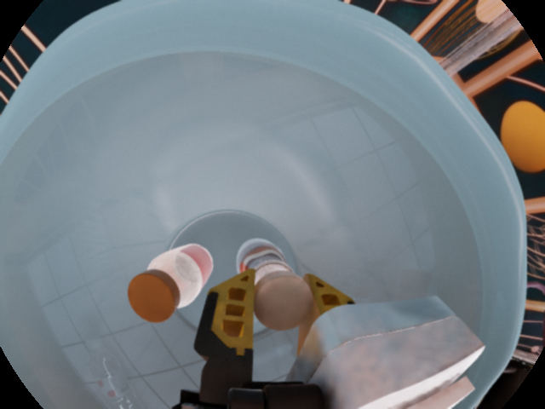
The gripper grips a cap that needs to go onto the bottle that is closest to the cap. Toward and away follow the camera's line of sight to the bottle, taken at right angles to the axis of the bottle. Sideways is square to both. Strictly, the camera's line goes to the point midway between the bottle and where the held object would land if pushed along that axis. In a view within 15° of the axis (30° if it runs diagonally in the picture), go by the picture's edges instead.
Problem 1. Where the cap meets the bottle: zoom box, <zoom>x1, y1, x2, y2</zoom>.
<zoom>220, 250, 330, 360</zoom>
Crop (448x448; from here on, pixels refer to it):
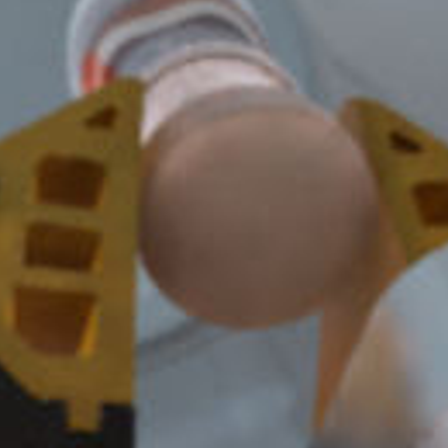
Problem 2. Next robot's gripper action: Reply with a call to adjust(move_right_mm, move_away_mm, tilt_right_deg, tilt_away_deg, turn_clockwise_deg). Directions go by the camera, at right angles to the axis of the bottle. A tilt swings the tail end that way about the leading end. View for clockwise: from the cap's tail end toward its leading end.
adjust(-0.1, 0.2, 2, 0, 0)
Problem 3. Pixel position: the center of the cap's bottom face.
(246, 195)
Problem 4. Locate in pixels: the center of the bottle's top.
(227, 164)
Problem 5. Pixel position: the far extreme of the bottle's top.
(271, 238)
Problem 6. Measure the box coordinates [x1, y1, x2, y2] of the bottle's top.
[132, 72, 319, 251]
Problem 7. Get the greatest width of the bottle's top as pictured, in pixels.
191
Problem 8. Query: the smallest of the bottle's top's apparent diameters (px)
176
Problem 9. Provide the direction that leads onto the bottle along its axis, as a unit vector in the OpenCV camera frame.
[-0.15, 0.10, 0.98]
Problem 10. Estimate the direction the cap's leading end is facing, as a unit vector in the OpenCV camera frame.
[-0.13, 0.09, 0.99]
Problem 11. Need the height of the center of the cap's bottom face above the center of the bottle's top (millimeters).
18
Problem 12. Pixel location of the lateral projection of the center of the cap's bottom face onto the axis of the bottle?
(246, 196)
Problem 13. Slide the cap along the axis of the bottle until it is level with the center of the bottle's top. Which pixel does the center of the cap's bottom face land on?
(227, 163)
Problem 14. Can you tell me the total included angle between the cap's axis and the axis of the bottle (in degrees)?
1.6
